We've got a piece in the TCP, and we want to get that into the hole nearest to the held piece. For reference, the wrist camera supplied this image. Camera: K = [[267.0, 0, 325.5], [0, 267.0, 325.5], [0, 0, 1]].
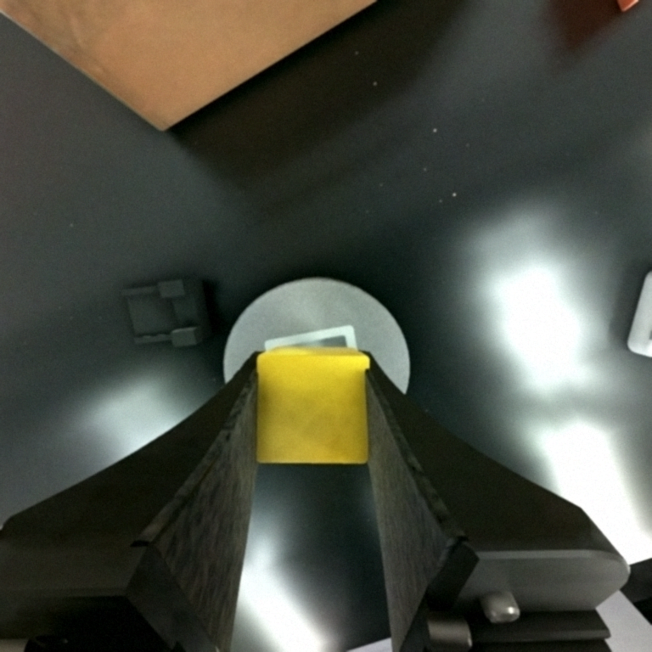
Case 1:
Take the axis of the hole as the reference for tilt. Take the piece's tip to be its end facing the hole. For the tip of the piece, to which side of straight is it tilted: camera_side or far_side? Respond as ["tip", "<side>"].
["tip", "far_side"]
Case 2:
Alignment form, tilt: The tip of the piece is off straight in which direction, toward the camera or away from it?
The tip is off straight by 12° away from the camera.
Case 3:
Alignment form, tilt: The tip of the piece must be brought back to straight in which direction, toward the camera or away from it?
The tip must be brought back 12° toward the camera.
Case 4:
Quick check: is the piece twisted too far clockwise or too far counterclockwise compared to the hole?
clockwise
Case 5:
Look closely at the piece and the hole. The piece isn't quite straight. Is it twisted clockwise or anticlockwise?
clockwise
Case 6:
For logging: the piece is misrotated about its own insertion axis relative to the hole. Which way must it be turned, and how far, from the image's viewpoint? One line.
counterclockwise 12 degrees
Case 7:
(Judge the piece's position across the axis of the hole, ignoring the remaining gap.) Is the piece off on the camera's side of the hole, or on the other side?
the camera's side
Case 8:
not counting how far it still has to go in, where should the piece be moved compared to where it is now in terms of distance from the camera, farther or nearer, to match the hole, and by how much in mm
farther, 4.6 mm
